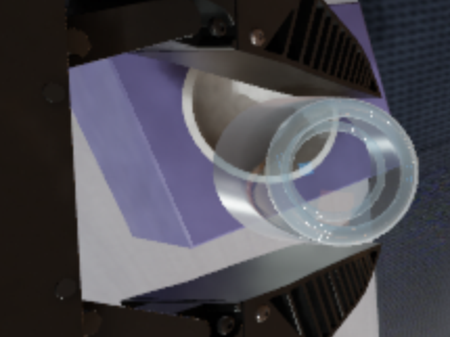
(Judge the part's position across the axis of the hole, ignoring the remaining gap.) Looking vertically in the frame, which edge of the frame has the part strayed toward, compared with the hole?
The bottom edge
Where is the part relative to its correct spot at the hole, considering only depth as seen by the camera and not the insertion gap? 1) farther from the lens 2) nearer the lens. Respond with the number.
2
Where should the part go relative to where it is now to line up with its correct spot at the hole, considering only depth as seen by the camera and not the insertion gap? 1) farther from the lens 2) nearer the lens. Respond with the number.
1
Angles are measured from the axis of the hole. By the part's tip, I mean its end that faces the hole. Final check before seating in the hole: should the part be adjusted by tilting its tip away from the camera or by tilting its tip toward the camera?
It should be adjusted by tilting its tip 12° toward the camera.
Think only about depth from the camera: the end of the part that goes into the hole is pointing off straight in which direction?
Away from the camera
